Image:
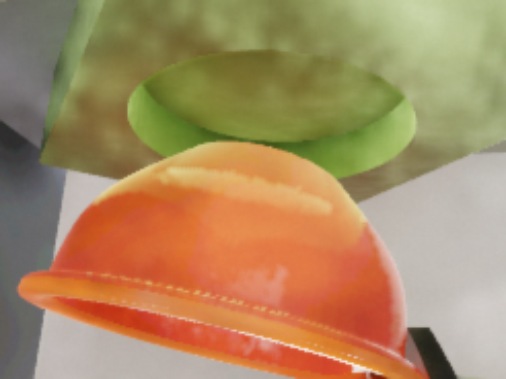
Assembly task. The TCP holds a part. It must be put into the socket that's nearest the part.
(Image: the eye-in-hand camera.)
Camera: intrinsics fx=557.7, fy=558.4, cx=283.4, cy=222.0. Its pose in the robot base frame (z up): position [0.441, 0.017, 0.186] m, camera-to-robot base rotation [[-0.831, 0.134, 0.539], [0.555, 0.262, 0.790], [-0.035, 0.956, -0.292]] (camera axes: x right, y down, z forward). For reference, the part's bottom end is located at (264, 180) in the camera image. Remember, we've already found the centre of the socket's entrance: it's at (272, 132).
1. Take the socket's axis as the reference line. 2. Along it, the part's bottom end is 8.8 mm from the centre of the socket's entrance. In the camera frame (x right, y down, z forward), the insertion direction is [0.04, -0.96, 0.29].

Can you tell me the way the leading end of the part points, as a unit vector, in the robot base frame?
[-0.14, 0.13, -0.98]
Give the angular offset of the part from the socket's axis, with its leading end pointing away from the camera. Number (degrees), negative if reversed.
1
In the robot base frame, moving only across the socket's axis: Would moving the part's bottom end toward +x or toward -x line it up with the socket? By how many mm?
10 mm -x
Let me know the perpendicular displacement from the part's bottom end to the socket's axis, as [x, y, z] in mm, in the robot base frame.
[-10.1, -11.2, 0.0]
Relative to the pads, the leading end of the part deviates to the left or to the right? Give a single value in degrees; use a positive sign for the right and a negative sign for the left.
12
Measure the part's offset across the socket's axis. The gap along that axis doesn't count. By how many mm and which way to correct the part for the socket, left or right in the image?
2 mm right
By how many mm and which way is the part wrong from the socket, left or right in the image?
2 mm left
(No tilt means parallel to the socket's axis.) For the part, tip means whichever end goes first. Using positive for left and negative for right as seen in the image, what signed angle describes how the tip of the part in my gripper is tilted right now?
-11°
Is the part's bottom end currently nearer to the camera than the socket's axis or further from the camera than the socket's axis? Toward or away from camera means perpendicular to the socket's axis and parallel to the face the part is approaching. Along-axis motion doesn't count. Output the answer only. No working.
further
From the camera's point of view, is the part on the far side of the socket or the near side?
The far side
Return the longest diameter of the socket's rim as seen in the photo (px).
289
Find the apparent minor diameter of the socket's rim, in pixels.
132
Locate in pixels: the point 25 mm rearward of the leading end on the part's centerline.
(245, 257)
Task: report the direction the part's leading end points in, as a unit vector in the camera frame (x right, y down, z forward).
[0.22, -0.92, 0.32]
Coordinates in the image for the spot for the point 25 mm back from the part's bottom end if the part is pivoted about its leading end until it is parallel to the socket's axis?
(261, 259)
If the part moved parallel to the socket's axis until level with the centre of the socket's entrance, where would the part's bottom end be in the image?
(266, 153)
